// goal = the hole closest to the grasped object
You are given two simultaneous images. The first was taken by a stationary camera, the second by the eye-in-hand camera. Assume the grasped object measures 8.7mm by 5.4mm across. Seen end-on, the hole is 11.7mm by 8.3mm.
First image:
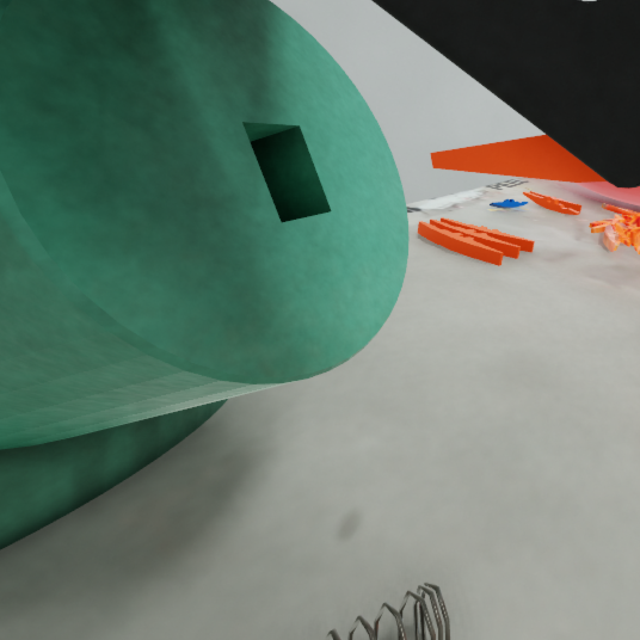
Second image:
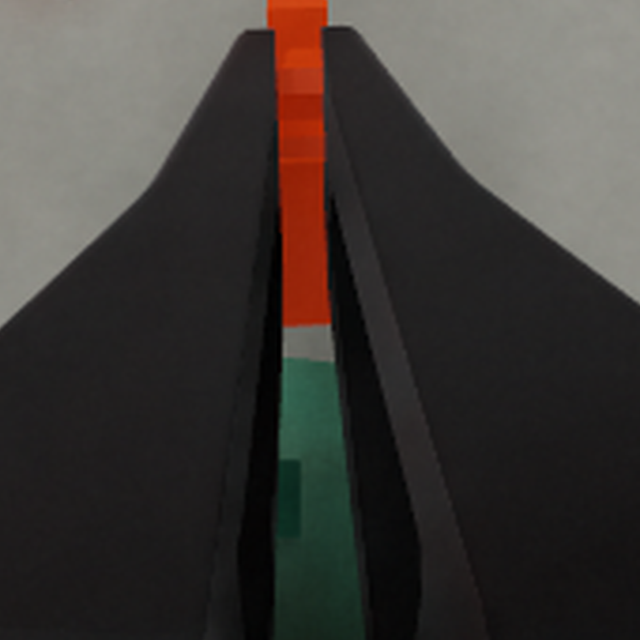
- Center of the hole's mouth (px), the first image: (291, 171)
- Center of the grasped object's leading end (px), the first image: (443, 160)
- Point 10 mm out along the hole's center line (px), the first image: (365, 147)
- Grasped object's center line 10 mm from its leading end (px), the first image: (536, 147)
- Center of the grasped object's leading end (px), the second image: (305, 321)
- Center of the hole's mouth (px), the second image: (259, 498)
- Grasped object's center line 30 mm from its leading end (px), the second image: (297, 35)
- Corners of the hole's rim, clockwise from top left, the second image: (221, 461), (299, 459), (300, 537), (216, 538)
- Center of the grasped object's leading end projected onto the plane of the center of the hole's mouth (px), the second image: (310, 467)
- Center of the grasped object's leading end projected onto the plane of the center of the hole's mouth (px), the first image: (269, 213)
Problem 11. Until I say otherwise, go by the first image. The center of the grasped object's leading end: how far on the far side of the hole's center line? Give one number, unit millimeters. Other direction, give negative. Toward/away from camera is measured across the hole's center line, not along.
-5.8
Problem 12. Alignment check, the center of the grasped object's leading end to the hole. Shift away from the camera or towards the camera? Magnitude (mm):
Away, 5.8 mm
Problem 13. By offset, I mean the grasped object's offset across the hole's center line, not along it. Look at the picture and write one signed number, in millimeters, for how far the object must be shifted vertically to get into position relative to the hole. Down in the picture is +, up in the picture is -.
-3.8 mm
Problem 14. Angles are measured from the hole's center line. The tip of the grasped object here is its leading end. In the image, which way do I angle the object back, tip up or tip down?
Tip down
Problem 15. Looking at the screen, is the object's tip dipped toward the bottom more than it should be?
No
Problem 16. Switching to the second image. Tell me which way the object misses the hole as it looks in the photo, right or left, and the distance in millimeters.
Right, 5.4 millimeters
